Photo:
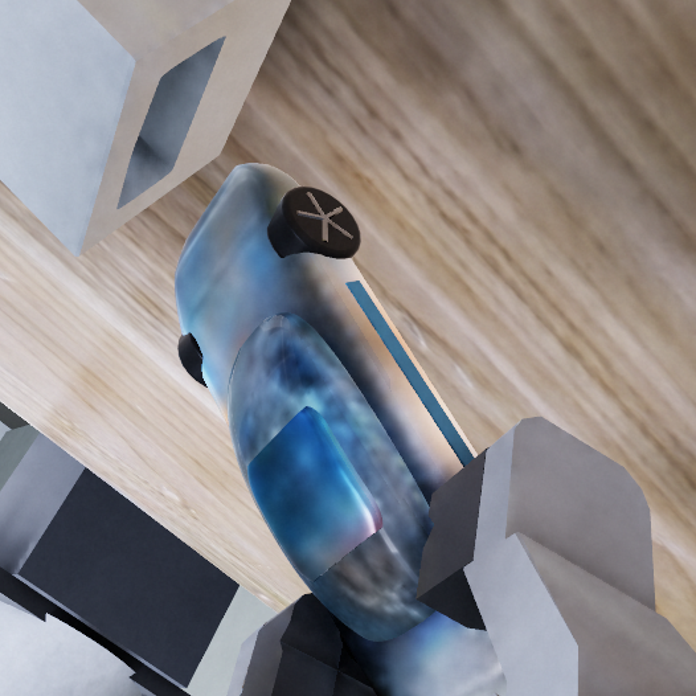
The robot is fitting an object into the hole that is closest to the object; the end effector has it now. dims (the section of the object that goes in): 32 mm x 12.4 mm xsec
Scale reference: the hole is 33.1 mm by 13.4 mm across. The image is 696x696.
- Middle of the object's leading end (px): [210, 206]
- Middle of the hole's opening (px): [165, 130]
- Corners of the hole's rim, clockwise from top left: [156, 77], [227, 32], [172, 171], [112, 214]
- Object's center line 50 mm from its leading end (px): [392, 512]
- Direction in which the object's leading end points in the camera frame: [-0.48, -0.83, 0.28]
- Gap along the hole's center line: 13 mm
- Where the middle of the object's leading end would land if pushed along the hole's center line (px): [145, 140]

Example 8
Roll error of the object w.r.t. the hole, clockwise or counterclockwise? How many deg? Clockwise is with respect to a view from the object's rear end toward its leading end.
Clockwise, 18.0°

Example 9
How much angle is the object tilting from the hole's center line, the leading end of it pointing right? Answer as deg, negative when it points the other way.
12.0

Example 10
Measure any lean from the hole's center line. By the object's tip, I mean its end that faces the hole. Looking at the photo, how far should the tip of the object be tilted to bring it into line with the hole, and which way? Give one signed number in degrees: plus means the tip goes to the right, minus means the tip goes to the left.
-12.0°

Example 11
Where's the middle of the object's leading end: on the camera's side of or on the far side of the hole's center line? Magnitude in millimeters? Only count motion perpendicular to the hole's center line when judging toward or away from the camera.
Camera's side, 3 mm

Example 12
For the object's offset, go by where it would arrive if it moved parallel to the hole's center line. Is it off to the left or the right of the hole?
left

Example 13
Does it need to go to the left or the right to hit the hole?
right

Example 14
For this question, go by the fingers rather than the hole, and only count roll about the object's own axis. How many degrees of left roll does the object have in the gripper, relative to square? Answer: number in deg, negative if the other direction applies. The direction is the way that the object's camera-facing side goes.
0.3

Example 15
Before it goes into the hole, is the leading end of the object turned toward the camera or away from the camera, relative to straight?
away

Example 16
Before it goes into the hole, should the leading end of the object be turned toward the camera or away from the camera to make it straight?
toward
